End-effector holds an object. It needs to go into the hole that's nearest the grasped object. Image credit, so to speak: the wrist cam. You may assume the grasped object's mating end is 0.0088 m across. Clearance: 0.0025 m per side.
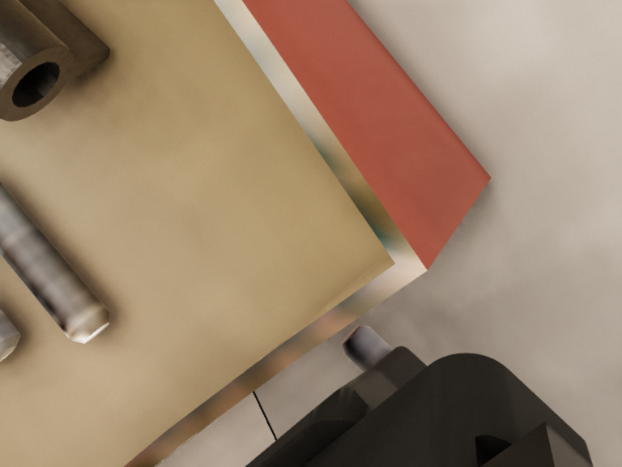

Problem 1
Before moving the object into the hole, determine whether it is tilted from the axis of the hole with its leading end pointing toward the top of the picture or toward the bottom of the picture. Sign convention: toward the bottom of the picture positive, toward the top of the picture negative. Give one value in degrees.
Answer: -0.5
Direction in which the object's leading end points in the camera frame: [-0.72, -0.70, -0.03]
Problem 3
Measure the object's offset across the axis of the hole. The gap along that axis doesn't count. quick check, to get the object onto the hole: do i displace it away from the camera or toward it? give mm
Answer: away from the camera, 2.2 mm
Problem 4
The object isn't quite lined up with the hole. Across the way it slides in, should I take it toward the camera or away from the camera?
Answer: away
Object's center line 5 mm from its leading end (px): (366, 350)
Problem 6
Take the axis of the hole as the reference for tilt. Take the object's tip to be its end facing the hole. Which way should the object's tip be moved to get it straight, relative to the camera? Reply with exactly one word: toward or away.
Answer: away
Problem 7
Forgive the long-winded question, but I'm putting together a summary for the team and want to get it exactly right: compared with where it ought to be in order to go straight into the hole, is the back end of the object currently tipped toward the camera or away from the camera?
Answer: Away
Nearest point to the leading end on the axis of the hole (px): (324, 361)
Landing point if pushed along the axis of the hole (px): (58, 56)
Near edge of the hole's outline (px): (24, 74)
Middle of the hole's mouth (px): (36, 84)
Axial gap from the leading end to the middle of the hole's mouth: 93.8 mm
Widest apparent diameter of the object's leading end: 35 px
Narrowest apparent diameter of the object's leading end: 6 px
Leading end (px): (350, 334)
